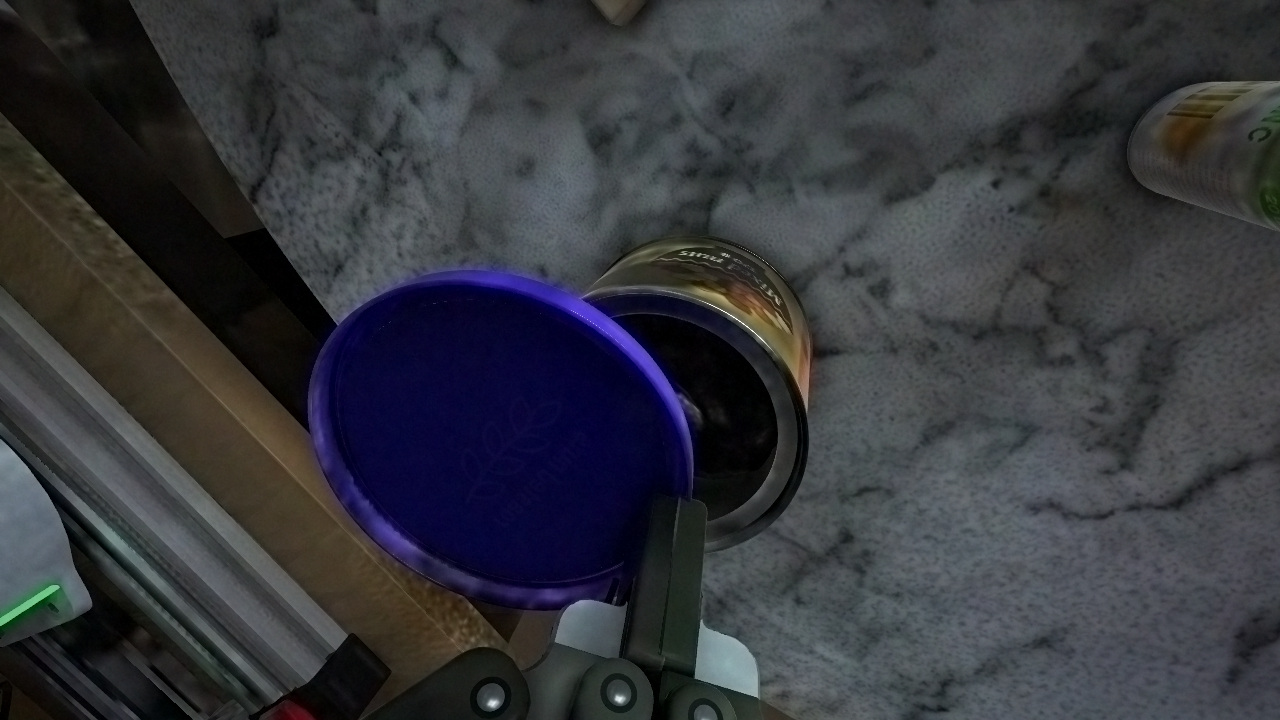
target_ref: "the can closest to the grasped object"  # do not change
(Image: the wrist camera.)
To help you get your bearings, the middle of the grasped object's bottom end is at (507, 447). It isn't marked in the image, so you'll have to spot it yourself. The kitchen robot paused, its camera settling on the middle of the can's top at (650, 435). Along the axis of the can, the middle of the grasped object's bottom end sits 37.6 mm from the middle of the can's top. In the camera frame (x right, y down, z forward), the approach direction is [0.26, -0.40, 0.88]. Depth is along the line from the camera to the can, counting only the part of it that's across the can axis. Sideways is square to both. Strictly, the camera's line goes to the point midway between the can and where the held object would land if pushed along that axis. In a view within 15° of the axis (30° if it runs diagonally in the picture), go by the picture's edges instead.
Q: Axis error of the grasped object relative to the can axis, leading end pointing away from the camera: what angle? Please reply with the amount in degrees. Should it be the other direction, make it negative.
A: 0
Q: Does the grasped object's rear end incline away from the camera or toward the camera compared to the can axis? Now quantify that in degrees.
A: 0 degrees
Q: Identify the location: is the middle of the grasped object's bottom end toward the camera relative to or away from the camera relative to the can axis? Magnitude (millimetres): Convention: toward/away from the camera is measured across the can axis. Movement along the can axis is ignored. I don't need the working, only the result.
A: toward, 0.6 mm
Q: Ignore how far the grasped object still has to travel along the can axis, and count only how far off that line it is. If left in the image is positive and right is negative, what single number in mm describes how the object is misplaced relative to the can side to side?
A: +28.4 mm
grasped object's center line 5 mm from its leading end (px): (499, 460)
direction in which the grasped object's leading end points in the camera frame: [0.18, -0.45, 0.87]
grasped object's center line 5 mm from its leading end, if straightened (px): (497, 459)
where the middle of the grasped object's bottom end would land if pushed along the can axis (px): (567, 378)
